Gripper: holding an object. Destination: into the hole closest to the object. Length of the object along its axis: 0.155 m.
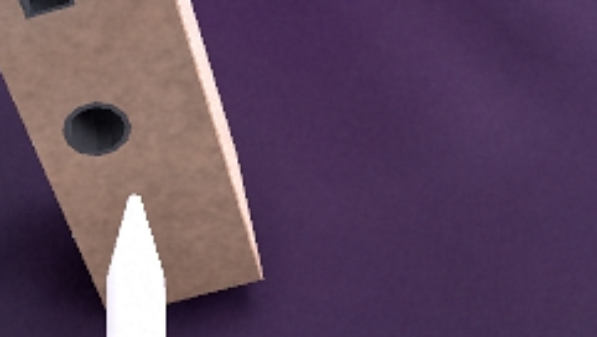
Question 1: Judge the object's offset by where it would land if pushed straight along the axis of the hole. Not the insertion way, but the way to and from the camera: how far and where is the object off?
6.1 mm too close to the camera
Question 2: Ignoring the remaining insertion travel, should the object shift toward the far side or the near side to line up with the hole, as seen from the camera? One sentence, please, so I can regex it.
It should shift toward the far side.
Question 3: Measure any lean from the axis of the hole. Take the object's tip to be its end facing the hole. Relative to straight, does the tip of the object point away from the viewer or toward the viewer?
toward
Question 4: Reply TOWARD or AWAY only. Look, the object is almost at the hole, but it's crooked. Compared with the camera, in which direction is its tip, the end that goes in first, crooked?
TOWARD
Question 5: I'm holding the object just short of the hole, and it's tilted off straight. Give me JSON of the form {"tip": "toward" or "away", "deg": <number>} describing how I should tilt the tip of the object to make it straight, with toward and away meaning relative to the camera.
{"tip": "away", "deg": 12.6}
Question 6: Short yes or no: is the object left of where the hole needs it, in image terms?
No
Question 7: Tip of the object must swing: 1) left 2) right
1
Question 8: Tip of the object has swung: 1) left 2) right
2
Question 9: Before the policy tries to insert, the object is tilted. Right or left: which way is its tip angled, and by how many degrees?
Right, 4.7 degrees
